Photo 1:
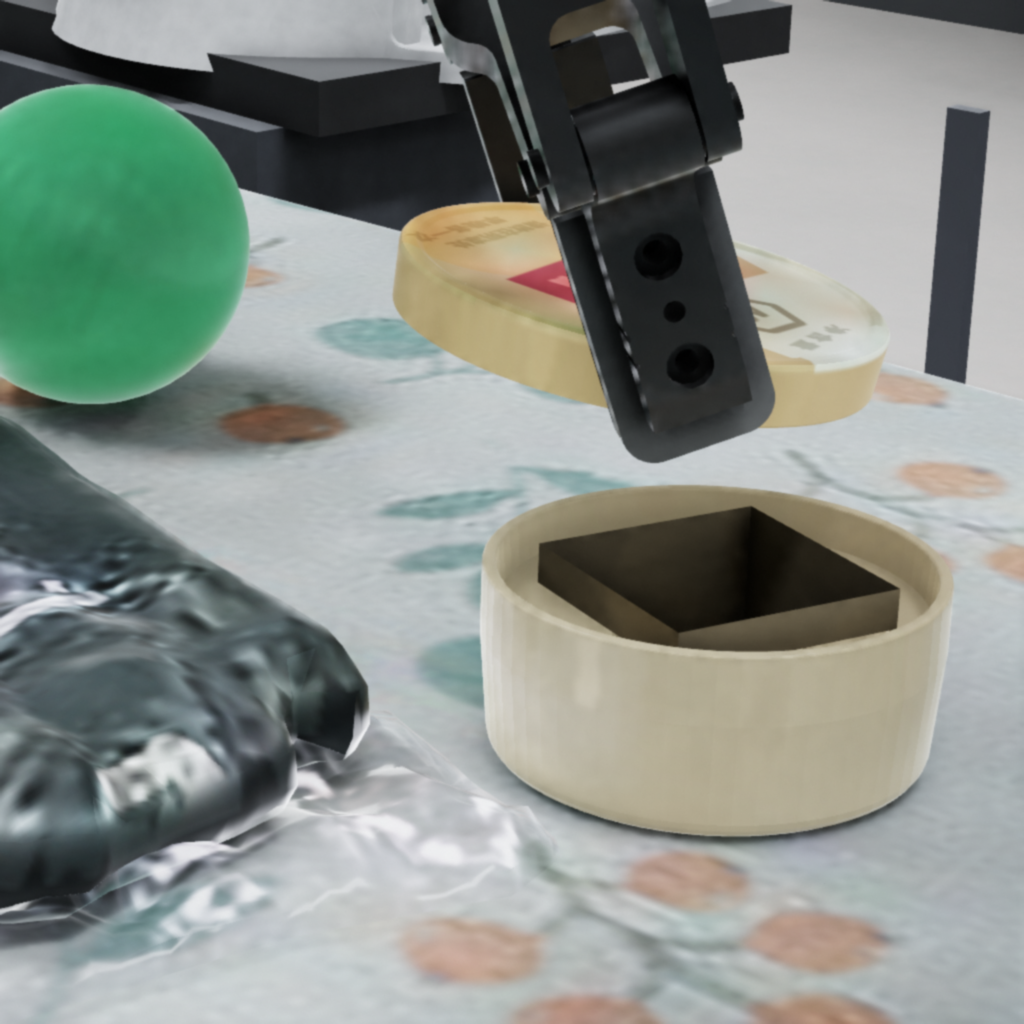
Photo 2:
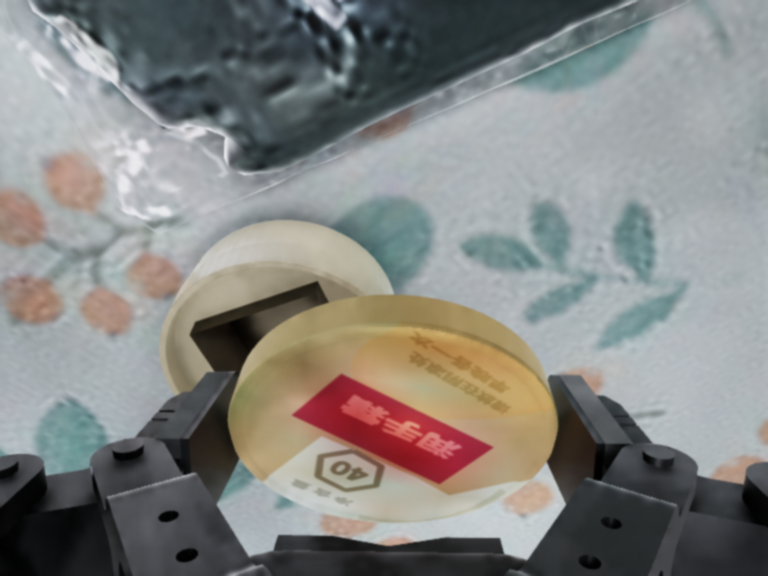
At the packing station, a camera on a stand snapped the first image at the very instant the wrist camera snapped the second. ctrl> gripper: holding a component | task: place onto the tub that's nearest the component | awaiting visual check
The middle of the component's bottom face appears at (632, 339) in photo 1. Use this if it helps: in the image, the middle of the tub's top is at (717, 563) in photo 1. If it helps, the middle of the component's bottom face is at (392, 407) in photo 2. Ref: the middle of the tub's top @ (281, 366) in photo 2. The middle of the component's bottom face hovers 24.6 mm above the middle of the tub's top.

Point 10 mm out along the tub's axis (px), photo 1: (721, 498)
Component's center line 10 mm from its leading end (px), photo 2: (392, 442)
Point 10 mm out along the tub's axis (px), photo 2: (276, 390)
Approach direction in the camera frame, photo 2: [0.00, -0.54, 0.84]
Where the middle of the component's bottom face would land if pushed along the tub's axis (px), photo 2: (391, 345)
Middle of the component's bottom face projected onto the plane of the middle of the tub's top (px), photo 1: (625, 492)
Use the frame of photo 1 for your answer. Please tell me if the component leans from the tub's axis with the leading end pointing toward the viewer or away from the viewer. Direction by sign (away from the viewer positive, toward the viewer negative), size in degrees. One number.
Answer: -1
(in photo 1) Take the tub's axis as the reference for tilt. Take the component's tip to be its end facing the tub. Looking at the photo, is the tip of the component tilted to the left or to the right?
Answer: To the left.
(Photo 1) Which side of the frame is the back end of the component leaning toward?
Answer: Right
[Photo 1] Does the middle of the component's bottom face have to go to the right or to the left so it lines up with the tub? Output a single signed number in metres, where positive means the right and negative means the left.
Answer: 0.0142
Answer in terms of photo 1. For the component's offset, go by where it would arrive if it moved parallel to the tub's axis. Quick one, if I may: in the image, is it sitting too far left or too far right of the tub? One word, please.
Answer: left
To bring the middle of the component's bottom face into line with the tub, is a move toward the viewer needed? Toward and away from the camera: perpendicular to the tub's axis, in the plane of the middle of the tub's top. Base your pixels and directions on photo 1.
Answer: Yes
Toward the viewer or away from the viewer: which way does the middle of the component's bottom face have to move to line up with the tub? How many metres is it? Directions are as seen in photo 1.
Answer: Toward, 0.0282 m
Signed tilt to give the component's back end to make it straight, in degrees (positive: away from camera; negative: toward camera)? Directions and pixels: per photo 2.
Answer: -9°
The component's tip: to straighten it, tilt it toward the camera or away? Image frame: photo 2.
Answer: Away, by 9°.
